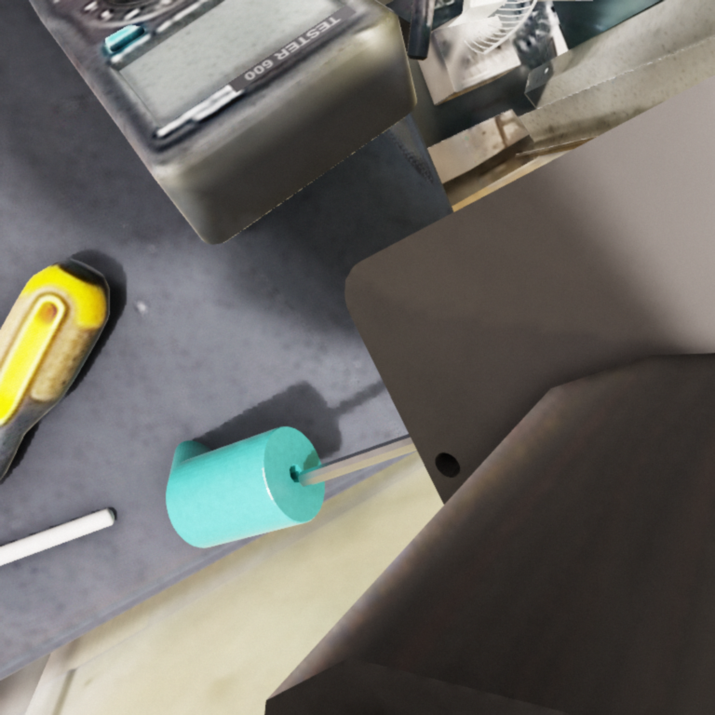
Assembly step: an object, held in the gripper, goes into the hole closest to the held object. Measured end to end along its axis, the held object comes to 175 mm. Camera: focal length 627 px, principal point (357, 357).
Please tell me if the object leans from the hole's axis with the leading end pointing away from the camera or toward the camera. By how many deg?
Toward, 2°
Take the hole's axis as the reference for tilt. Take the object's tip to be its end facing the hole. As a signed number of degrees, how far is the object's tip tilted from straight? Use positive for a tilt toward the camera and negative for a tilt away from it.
+2°
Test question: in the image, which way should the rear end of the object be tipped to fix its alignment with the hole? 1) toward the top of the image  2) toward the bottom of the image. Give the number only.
2
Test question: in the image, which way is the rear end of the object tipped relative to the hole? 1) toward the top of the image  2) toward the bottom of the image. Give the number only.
1
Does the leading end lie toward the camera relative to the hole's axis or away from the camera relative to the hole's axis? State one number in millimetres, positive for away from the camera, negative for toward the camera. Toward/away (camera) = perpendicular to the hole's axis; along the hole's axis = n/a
-1.6
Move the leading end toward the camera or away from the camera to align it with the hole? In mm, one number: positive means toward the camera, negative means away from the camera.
-1.6
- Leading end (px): (301, 480)
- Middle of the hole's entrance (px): (295, 473)
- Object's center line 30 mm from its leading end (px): (382, 451)
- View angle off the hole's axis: 54°
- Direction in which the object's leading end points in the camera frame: [-0.83, 0.36, 0.42]
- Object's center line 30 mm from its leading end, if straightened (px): (381, 456)
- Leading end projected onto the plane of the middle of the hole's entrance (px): (295, 482)
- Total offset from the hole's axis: 3.0 mm
